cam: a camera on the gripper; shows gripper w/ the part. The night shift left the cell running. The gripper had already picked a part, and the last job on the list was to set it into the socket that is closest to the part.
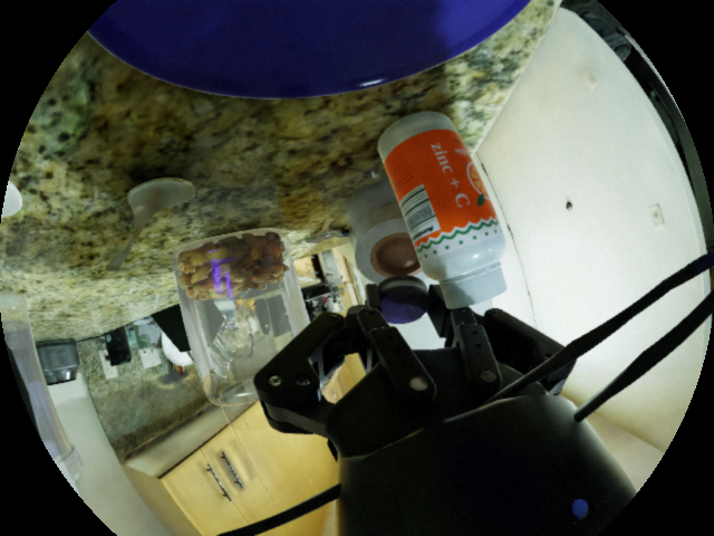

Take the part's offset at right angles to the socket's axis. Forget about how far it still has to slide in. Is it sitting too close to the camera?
No
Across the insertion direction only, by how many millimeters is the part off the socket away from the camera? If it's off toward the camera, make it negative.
+5.9 mm
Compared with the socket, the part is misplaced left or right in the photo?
Left
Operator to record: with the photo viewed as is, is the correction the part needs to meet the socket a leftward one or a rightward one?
Rightward
